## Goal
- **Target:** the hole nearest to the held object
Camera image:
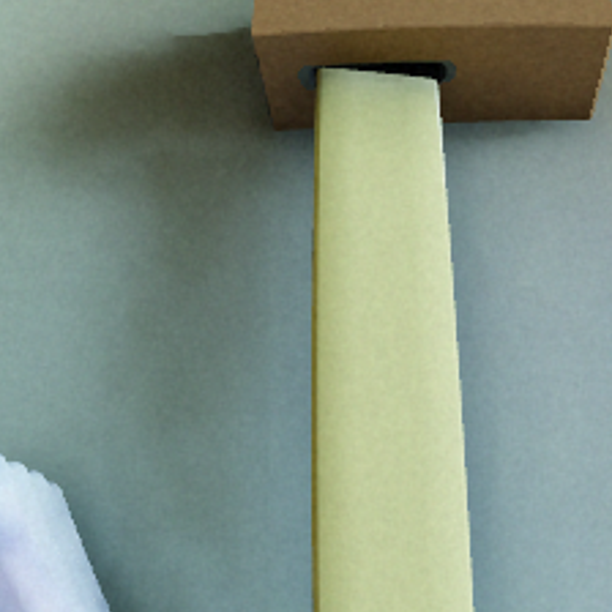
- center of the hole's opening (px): (377, 74)
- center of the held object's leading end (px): (377, 77)
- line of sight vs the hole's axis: 48°
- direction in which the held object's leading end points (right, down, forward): [-0.04, -0.91, 0.41]
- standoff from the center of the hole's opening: 2.3 mm
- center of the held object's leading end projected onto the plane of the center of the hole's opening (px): (377, 69)
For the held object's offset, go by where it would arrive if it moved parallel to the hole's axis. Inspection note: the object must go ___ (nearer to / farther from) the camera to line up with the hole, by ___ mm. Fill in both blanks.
Farther from, 1.7 mm
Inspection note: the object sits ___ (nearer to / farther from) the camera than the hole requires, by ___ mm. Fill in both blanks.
Nearer to, 1.7 mm
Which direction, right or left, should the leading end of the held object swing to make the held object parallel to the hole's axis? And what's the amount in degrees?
0°
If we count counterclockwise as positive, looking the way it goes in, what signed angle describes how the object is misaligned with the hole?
-12°
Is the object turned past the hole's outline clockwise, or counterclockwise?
clockwise
